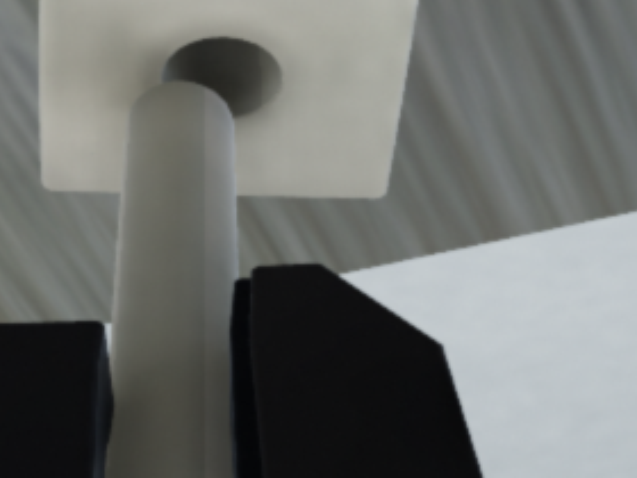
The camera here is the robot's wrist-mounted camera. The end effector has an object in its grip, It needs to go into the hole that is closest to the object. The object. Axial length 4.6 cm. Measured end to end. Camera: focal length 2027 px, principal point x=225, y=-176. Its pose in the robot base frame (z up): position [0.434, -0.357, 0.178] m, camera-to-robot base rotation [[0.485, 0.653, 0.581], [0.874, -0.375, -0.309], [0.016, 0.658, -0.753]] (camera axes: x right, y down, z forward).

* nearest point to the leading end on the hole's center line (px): x=222, y=99

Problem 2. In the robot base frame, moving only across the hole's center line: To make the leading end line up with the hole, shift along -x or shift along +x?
-x
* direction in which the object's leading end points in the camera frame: [-0.01, -0.39, 0.92]

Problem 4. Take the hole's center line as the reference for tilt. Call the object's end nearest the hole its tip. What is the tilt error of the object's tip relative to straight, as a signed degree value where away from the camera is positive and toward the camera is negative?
+18°

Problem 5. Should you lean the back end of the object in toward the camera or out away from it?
away
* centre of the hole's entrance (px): x=222, y=79

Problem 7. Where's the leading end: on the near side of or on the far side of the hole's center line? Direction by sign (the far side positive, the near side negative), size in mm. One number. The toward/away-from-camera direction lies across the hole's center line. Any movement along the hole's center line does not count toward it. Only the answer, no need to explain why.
3
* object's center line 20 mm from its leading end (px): x=176, y=275
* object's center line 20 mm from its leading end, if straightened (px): x=179, y=340
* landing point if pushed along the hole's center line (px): x=179, y=105
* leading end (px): x=179, y=125

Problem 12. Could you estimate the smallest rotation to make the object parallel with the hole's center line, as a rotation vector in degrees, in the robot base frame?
[9, 16, 0]

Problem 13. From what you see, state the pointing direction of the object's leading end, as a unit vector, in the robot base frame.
[0.28, -0.15, -0.95]

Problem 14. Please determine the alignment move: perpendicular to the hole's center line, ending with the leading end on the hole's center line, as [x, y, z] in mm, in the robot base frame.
[-1.0, 4.4, 0.0]
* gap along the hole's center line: 2 mm
